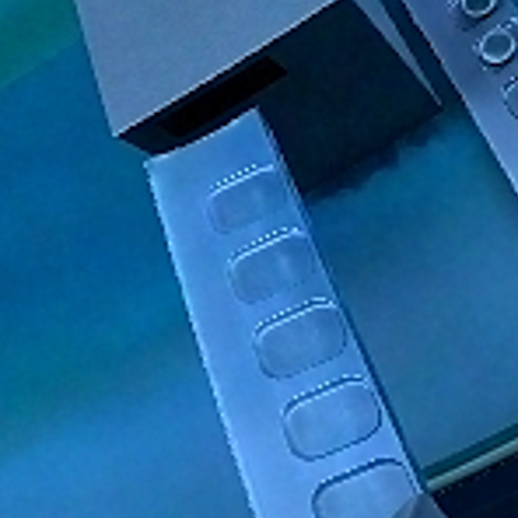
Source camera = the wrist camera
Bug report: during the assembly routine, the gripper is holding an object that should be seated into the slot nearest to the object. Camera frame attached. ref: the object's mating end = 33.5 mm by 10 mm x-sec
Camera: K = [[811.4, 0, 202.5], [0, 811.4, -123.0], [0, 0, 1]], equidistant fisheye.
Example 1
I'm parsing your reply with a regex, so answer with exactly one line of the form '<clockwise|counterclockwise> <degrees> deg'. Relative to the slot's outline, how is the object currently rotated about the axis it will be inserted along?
clockwise 10 deg
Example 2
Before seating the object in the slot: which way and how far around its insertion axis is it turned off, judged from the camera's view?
clockwise 10°
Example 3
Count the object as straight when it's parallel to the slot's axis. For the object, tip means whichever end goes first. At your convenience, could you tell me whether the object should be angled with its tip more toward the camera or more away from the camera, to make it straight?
Toward
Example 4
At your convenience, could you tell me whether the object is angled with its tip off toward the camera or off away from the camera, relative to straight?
Away
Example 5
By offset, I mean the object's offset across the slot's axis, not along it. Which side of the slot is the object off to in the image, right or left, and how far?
Left, 8 mm
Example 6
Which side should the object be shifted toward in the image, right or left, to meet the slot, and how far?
Right, 8 mm
